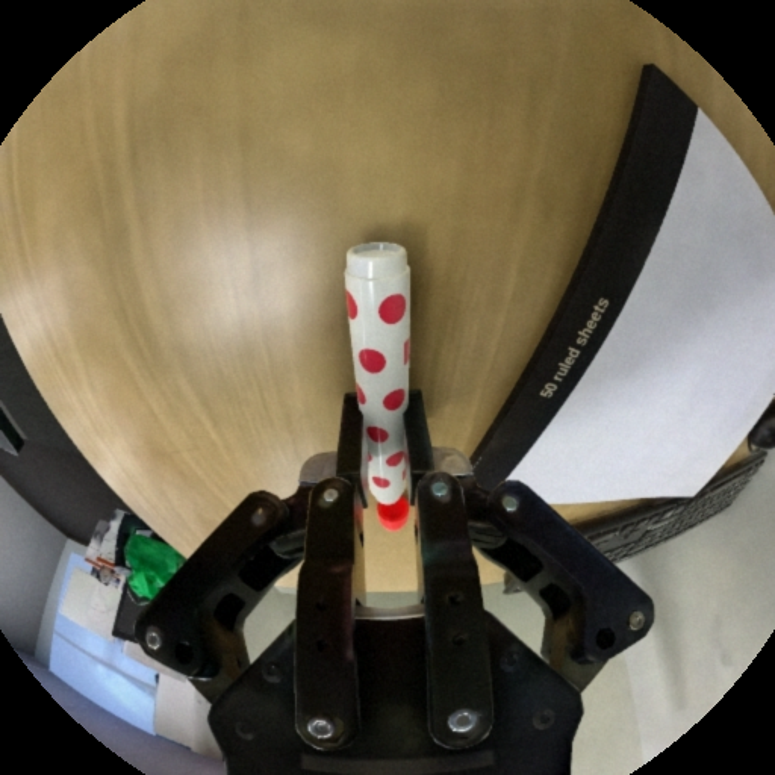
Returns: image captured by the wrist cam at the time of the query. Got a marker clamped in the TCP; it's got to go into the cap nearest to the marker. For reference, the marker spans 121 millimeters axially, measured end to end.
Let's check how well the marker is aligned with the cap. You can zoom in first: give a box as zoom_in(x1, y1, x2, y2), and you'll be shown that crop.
zoom_in(290, 410, 450, 570)
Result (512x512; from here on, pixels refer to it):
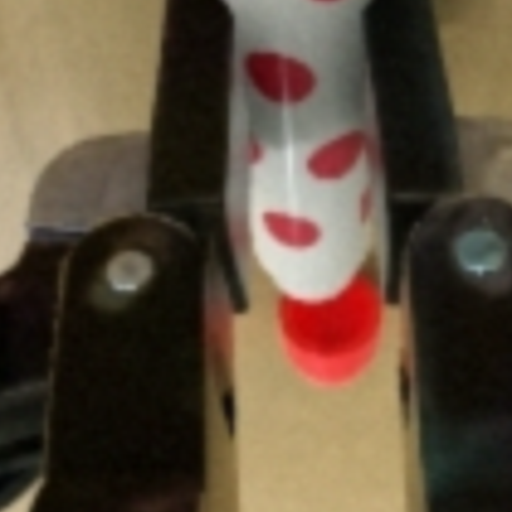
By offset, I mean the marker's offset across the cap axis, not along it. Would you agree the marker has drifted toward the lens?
Yes
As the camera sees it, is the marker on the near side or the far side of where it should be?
the near side
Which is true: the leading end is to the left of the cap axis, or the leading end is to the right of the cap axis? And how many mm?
2.4 mm left
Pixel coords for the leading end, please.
(314, 288)
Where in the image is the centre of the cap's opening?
(330, 311)
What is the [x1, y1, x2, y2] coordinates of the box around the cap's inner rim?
[291, 278, 369, 345]
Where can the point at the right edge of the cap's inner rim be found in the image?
(370, 309)
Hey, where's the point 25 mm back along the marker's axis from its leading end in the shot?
(310, 203)
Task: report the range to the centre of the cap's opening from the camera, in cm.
17.3 cm
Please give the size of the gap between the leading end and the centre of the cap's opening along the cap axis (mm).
11.4
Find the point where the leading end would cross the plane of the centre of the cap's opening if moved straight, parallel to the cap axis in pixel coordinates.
(316, 321)
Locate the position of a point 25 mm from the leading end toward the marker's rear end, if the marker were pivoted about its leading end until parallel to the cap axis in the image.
(309, 202)
